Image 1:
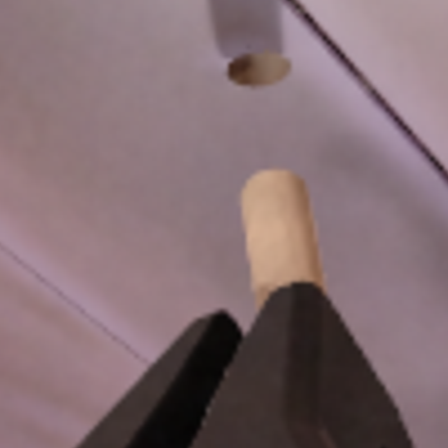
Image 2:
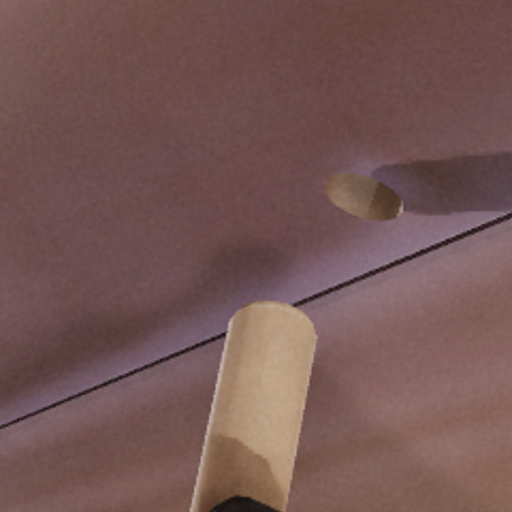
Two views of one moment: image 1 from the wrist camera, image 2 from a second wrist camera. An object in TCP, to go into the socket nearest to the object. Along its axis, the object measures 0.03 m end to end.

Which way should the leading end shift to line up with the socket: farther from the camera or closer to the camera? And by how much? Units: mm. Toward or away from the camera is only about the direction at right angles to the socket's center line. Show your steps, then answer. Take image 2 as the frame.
Image 2: leading end at (275, 319), socket at (363, 197)
Image 1: leading end at (273, 187), socket at (258, 69)
Let g be the gap along the axis, d the offset away from image 2's camera, and s the offset to the right in image 2
s ≈ -2.6 mm
In image 2 it looks 9.2 mm out along the axis: 0.88 g + 0.48 d + 0.01 s = 9.2
In image 1 it looks 0.0 mm across the axis (right is positive): 0.73 d + 0.68 s = 0.0
Solving: g = 9.2 mm, d = 2.4 mm
=> closer, 2.4 mm

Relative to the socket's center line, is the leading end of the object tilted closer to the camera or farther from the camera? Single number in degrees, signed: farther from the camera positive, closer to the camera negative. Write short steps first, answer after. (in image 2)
If it were straight, the object would be seen about 66° from end-on
It's seen about 61° from end-on
Its tail end leans 66 - 61 = 5° closer to the camera, so its leading end points farther from the camera
=> 5

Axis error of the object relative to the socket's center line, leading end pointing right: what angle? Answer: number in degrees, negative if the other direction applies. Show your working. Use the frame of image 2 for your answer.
Leading end at (275, 319)
10 mm back along its center line: (248, 458)
If it were straight, that would be at (224, 456)
The difference has a component of 23.1 px right
At about 16.12 px/mm, that's 23.1 / 16.12 = 1.4 mm
Its tail end leans asin(1.4 / 10) = 8° that way, so its leading end points left
=> -8

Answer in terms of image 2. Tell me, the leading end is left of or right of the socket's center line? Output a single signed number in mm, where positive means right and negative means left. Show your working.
Leading end at (275, 319), socket at (363, 197)
Gap along the axis ≈ 9.2 mm
Pushed straight in, it lands at (319, 200)
Its miss has a component of 40.0 px left
Scale that way ≈ 15.34 px/mm
Offset = 40.0 / 15.34 = 2.6 mm
=> -2.6

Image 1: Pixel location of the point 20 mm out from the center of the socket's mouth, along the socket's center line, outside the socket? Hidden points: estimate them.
(284, 286)

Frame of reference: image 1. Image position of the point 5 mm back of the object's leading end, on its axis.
(281, 235)

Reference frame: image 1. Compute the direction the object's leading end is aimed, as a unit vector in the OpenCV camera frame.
[-0.03, -0.62, 0.79]

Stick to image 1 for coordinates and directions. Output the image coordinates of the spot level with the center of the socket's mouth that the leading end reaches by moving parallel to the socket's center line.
(262, 92)
